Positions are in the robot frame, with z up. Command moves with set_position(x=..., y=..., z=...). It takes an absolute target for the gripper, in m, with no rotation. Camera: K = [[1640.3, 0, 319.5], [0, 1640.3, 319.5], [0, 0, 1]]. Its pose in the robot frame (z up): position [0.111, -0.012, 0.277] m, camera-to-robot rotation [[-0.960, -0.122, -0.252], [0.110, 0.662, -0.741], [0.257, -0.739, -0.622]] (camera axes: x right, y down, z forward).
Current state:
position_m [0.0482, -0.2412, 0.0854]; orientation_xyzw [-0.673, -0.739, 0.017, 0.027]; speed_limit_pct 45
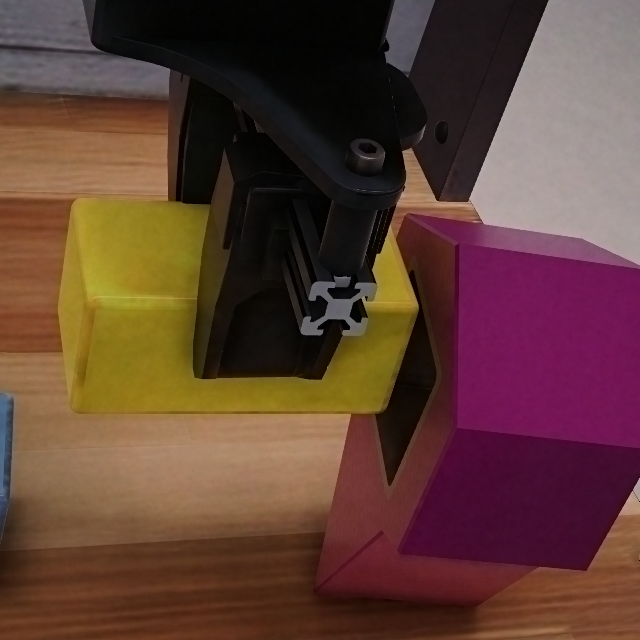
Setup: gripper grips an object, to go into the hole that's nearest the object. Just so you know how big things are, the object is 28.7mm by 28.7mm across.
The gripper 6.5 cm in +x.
set_position(x=0.1132, y=-0.2412, z=0.0854)
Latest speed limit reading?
45%
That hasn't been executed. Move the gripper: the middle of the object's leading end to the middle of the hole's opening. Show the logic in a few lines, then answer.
Now at [0.0482, -0.2412, 0.0854]
Move by [-0.0037, 0.0095, -0.0079]
x: 0.0482 - 0.0037 = 0.0445
y: -0.2412 + 0.0095 = -0.2317
z: 0.0854 - 0.0079 = 0.0775
So: set_position(x=0.0445, y=-0.2317, z=0.0775)
